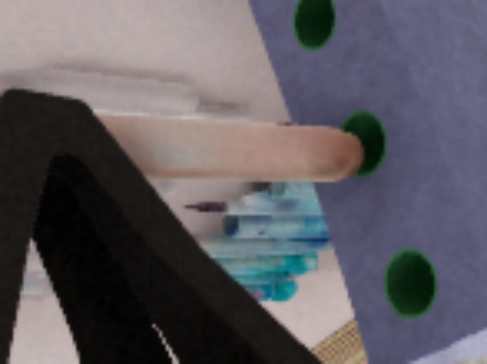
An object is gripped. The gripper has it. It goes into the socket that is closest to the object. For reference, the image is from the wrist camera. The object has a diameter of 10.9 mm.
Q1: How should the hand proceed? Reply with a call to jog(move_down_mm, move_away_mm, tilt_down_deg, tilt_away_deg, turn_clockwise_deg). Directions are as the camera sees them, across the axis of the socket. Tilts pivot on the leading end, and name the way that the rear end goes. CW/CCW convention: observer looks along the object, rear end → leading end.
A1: jog(-2.5, -1.5, 0, -1, 0)

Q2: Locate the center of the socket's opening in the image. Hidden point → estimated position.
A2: [361, 143]

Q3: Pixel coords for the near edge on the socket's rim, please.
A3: [384, 144]

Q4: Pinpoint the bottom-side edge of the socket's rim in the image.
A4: [360, 174]

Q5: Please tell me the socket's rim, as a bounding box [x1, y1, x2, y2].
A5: [340, 113, 384, 174]

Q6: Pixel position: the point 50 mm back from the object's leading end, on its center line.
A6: [144, 147]

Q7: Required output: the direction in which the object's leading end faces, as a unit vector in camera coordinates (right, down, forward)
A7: [0.90, 0.03, 0.43]

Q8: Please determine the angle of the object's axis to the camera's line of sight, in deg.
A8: 45°

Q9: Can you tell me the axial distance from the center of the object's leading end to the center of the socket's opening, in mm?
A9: 3 mm

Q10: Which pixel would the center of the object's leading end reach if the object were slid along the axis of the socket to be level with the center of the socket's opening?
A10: [356, 155]
